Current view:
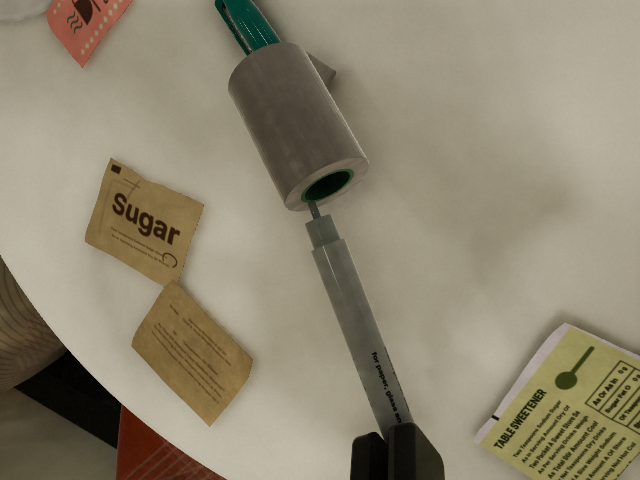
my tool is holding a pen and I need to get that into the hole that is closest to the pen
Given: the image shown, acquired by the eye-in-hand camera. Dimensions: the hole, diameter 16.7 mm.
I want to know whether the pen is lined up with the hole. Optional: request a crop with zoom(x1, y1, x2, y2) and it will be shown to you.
zoom(200, 150, 390, 340)
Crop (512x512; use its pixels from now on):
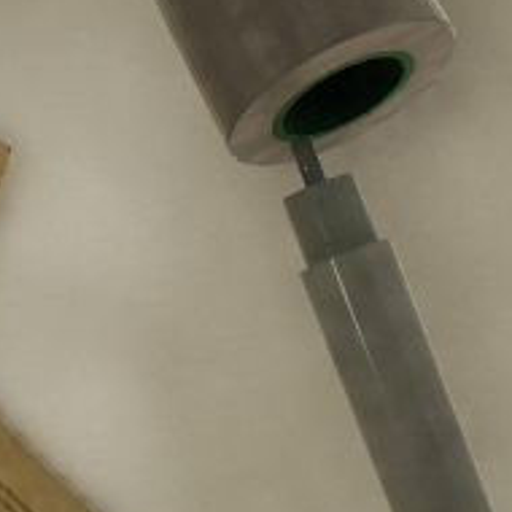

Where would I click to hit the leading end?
x=297, y=136

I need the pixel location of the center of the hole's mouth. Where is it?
x=343, y=97

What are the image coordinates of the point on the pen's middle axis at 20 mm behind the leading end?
x=358, y=292

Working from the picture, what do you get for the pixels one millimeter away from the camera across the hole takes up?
3.0

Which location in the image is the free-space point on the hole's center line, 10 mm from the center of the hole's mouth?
x=380, y=167

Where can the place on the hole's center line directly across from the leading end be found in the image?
x=353, y=115

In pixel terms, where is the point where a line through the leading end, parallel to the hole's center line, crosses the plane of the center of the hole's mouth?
x=288, y=118

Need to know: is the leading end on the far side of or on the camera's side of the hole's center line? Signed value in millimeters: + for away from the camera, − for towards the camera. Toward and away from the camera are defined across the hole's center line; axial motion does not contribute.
-2.7

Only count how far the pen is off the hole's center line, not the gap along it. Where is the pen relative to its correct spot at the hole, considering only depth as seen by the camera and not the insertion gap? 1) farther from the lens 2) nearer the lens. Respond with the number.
2

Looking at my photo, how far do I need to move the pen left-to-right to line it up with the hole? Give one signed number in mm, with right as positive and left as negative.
+7.0 mm

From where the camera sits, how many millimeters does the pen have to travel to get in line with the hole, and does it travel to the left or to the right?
7.0 mm, to the right

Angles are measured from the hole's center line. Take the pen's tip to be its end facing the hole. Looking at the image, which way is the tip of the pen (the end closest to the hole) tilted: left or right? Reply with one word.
right

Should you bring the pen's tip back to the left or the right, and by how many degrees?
The left, 7°

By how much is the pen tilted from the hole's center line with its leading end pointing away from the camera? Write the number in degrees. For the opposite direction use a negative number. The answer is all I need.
-11

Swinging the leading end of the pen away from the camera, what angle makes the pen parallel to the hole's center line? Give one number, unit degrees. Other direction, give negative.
11

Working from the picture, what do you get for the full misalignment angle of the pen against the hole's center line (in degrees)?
13
